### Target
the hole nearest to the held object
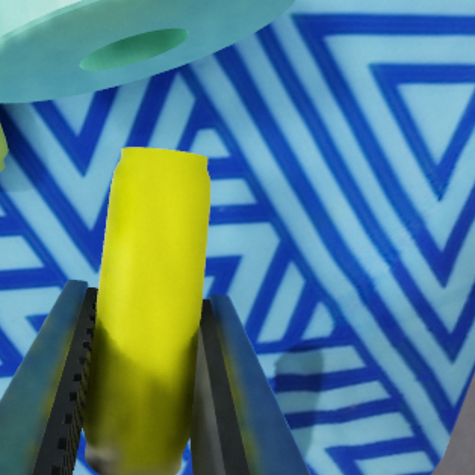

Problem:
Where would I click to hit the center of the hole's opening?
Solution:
[135, 50]
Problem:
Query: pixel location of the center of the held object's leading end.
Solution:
[164, 153]
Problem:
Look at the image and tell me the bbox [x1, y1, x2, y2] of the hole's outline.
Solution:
[79, 28, 189, 70]
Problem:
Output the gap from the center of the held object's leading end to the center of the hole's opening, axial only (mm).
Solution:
23.5
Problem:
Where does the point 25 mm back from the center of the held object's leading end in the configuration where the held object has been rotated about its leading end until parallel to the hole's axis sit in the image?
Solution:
[200, 270]
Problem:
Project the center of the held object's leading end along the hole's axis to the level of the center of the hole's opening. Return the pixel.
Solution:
[132, 49]
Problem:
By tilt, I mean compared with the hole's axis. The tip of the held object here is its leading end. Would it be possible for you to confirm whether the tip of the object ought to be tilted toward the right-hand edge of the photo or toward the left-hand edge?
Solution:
It ought to be tilted toward the left-hand edge.
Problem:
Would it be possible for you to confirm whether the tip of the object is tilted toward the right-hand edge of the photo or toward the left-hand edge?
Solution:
It is tilted toward the right-hand edge.
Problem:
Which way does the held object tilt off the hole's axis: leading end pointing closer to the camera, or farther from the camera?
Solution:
farther
